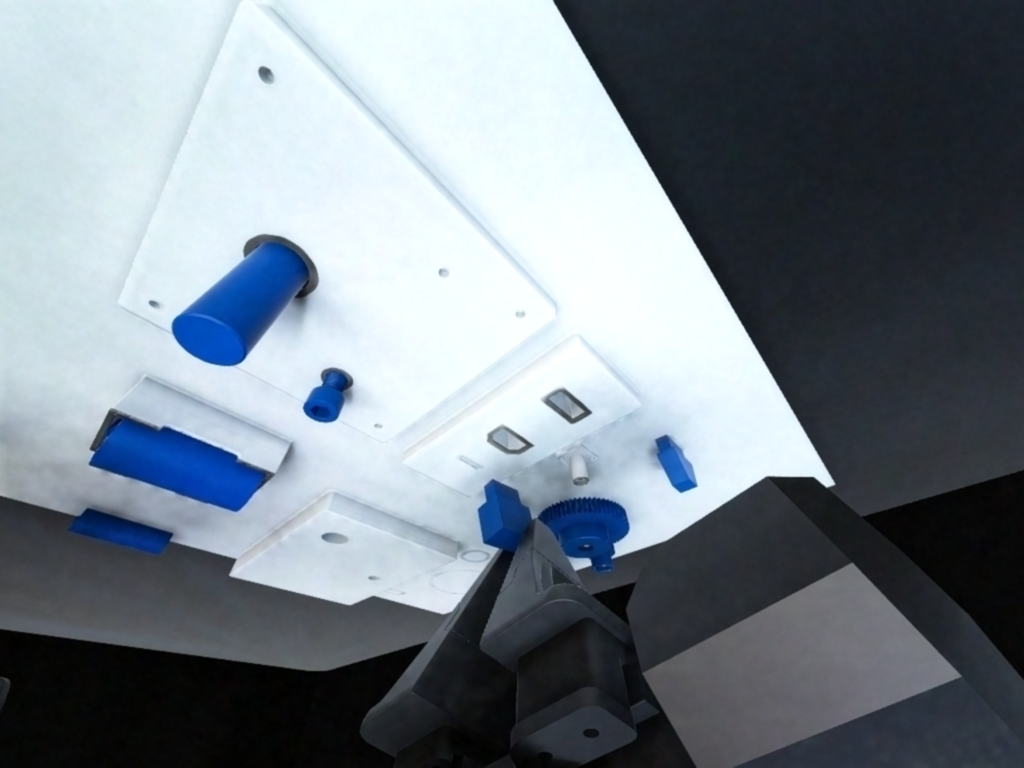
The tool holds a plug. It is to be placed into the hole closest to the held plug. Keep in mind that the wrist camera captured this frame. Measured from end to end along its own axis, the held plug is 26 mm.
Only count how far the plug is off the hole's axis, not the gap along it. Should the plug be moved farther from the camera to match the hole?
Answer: No
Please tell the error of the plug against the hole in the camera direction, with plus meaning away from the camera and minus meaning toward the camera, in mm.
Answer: +7 mm
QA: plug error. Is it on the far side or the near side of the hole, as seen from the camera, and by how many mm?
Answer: Far side, 7 mm
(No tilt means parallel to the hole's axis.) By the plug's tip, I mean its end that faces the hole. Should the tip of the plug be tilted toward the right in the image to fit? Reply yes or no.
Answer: yes
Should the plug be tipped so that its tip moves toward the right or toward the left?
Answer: Its tip should move toward the right.
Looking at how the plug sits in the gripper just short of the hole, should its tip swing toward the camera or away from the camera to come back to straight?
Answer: Its tip should swing 6.8° toward the camera.
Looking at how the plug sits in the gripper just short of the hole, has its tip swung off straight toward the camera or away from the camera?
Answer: Its tip has swung 6.8° away from the camera.
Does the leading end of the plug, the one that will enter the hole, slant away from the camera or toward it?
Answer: away
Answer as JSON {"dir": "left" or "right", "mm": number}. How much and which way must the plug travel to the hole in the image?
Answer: {"dir": "right", "mm": 4}
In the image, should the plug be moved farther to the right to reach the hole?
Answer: Yes
